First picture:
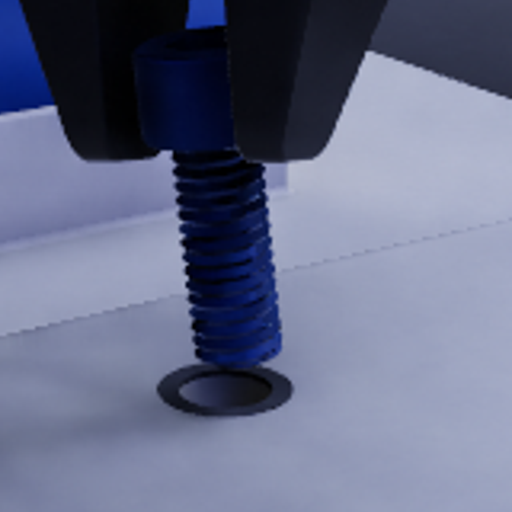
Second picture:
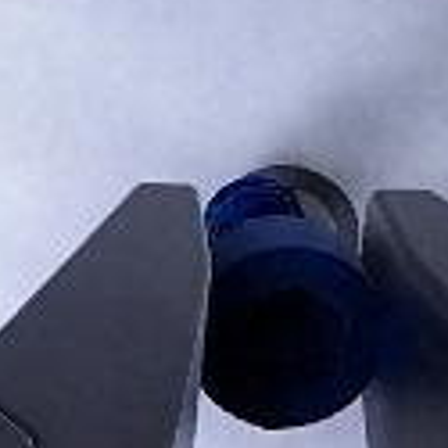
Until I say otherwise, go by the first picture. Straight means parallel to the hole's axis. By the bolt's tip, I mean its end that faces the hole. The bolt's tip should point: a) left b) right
a
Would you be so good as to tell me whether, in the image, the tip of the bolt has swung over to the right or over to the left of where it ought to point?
It has swung 7° over to the right.
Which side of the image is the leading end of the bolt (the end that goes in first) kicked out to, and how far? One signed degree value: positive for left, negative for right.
-7°
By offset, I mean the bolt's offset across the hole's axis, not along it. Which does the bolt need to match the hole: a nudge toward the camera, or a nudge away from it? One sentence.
It needs a nudge away from the camera.
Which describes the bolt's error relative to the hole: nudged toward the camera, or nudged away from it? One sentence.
It's nudged toward the camera.
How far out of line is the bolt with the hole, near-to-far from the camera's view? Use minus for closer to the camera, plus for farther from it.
-3.5 mm
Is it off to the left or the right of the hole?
right
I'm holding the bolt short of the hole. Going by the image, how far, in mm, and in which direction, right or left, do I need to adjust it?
1.3 mm, left
